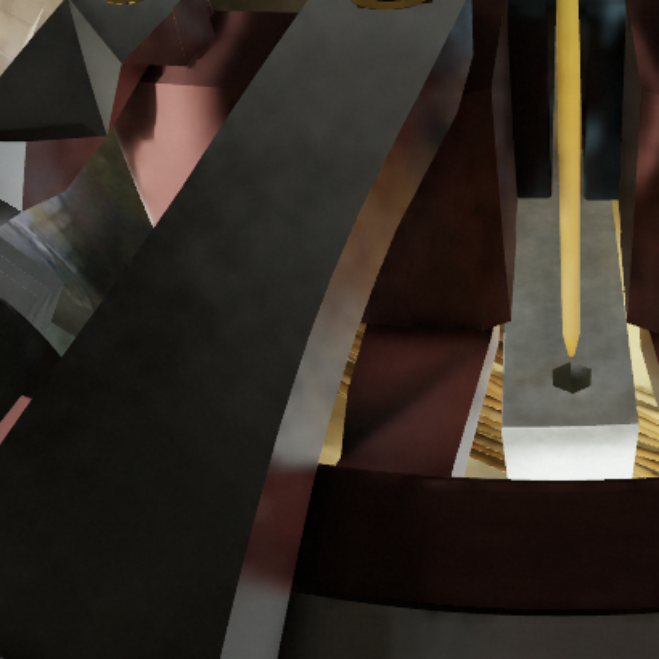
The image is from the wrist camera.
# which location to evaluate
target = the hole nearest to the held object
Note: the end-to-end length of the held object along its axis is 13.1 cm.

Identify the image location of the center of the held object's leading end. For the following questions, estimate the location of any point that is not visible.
[571, 354]

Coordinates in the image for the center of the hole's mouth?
[572, 377]

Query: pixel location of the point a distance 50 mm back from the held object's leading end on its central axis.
[569, 194]

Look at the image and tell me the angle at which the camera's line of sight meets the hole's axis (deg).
34°

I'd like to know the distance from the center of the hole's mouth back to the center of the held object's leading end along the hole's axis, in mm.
2.4 mm

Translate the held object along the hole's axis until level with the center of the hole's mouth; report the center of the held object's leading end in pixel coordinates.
[571, 360]

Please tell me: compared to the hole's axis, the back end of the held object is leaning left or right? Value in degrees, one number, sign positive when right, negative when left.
-1

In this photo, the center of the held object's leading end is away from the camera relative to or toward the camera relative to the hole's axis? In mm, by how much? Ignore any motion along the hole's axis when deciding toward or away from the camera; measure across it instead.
Away, 5.0 mm

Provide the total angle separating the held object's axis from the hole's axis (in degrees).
1°

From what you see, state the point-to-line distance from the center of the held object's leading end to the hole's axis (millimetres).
5.0 mm
